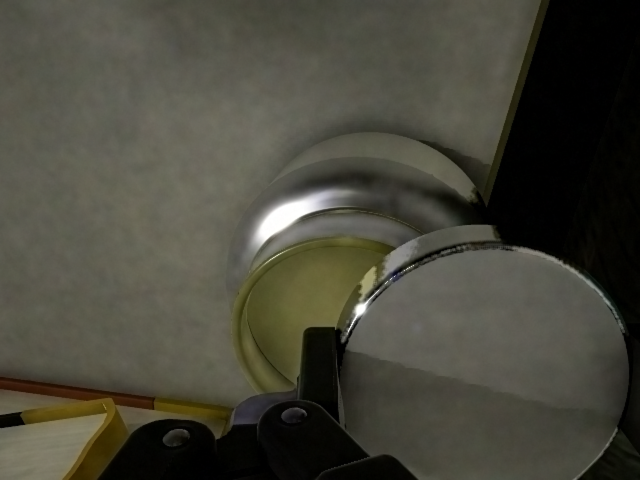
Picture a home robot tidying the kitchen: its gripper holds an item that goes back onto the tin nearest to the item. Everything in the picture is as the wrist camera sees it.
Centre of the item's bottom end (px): [471, 359]
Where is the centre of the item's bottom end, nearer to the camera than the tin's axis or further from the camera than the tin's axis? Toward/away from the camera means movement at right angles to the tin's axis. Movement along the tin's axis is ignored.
Nearer
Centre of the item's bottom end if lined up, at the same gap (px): [341, 370]
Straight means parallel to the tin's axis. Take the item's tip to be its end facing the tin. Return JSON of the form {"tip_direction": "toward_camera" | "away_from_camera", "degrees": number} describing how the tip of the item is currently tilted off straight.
{"tip_direction": "away_from_camera", "degrees": 11}
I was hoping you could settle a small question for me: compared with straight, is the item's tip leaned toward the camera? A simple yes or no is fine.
No
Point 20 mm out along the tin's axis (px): [335, 398]
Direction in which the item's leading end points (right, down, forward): [0.02, -0.27, 0.96]
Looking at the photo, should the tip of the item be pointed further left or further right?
It should be pointed further right.
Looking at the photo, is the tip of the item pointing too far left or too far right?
It's pointing too far left.
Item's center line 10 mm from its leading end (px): [479, 379]
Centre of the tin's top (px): [347, 347]
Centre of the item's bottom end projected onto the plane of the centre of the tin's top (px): [471, 335]
